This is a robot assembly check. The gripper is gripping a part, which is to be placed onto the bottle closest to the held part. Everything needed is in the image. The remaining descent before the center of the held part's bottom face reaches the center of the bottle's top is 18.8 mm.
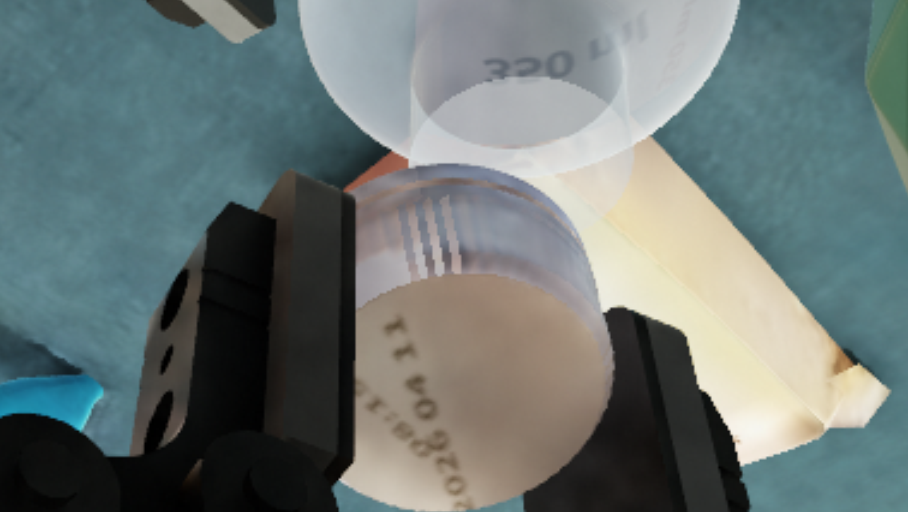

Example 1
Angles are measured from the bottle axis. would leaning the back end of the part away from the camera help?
yes
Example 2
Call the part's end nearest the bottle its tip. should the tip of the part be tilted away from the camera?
no
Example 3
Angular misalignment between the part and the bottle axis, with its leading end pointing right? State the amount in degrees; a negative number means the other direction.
-8
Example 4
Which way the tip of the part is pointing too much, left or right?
It points too much to the left.
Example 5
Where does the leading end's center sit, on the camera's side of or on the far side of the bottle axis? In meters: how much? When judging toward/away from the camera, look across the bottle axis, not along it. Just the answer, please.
0.0021 m to the far side
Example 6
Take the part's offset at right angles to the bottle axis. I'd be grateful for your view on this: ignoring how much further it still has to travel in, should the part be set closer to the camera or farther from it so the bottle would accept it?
closer
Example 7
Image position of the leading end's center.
[434, 296]
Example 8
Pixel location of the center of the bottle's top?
[519, 165]
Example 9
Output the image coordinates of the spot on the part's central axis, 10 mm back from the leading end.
[447, 351]
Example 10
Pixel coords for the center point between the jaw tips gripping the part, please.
[442, 345]
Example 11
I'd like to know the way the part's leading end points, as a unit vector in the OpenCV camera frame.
[0.00, -0.53, 0.85]
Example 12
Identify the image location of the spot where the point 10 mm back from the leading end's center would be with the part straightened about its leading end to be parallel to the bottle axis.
[435, 363]
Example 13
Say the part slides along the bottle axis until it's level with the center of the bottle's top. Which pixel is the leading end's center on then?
[432, 184]
